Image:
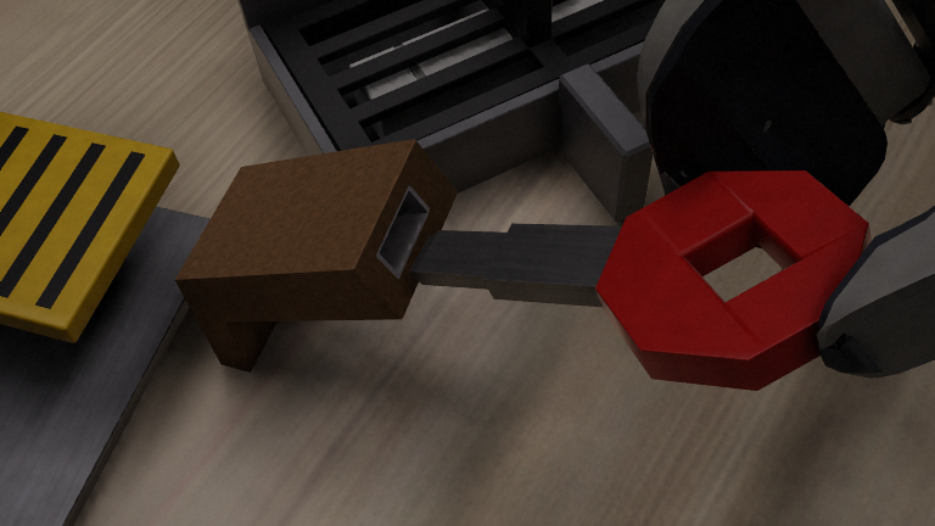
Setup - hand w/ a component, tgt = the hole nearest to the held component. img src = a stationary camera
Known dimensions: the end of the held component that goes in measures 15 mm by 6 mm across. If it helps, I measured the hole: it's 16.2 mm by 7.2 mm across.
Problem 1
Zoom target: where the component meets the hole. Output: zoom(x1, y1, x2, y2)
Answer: zoom(310, 110, 630, 430)
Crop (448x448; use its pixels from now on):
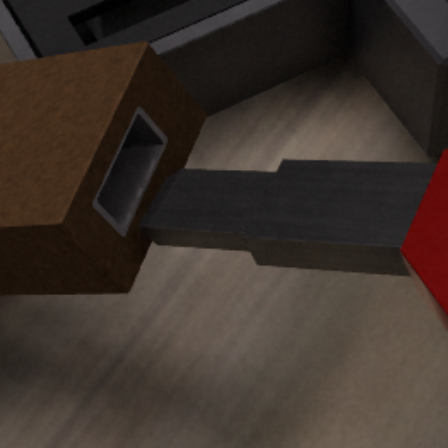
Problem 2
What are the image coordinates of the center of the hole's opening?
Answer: x=131, y=170
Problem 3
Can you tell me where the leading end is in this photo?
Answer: x=153, y=205
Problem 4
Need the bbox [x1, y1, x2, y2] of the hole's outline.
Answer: [96, 112, 164, 230]
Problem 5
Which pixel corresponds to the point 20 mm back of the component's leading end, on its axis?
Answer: x=271, y=211
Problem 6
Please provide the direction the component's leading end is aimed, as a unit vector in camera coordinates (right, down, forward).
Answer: [-0.84, -0.04, 0.54]
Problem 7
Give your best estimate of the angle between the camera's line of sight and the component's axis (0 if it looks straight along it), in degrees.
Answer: 54 degrees
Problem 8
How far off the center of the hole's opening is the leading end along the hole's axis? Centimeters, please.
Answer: 0.20 cm
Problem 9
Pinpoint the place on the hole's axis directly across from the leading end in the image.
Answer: x=141, y=170
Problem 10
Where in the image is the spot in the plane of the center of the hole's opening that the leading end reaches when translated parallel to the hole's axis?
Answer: x=143, y=206
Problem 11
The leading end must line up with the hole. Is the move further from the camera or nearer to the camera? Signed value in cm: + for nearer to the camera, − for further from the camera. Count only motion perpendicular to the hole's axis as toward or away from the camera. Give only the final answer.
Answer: +0.20
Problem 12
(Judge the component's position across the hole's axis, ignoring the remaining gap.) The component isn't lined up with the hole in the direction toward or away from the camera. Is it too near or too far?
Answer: Too far
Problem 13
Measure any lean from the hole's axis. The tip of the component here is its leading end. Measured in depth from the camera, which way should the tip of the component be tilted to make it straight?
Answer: Away from the camera
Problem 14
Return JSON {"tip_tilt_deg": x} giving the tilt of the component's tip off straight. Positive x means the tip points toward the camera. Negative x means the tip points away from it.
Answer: {"tip_tilt_deg": 5}
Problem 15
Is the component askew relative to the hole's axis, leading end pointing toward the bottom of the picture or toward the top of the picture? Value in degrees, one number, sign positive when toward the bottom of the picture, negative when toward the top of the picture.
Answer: -5
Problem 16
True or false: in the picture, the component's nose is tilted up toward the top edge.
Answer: True
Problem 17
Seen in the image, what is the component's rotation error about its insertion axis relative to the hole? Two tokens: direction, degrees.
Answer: clockwise 7
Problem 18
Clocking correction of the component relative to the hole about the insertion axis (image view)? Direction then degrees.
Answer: CCW 7 deg
